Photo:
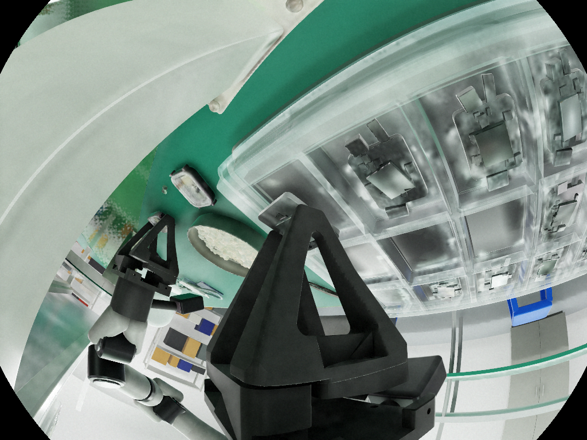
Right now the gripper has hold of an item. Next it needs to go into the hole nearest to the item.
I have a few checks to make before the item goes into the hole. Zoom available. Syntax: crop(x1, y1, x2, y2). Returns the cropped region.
crop(170, 90, 390, 310)
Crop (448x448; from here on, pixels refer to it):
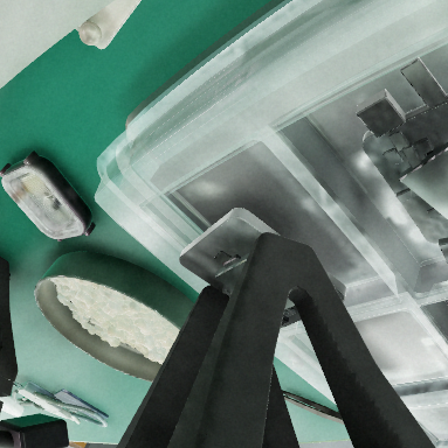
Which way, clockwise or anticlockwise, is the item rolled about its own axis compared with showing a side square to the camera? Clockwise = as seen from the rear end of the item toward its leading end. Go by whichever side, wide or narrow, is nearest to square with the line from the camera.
clockwise
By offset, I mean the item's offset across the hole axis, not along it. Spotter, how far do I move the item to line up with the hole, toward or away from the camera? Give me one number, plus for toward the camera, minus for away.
-2.4 mm
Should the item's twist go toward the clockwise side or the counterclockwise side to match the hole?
clockwise
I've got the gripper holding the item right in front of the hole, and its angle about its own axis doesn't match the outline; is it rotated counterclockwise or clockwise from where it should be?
It's rotated 10° counterclockwise from where it should be.
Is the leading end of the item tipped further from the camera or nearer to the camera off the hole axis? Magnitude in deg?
0°
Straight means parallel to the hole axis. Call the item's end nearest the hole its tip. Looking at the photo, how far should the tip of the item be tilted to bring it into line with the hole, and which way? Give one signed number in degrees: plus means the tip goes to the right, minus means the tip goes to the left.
2°
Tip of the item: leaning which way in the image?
Left
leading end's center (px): (263, 270)
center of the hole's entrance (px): (272, 253)
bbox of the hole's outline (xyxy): [145, 136, 397, 327]
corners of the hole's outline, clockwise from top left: (145, 204), (259, 136), (397, 301), (280, 327)
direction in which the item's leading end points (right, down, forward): [0.26, -0.75, 0.60]
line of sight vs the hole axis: 51°
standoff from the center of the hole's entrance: 8.6 mm
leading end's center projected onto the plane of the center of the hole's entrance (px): (271, 247)
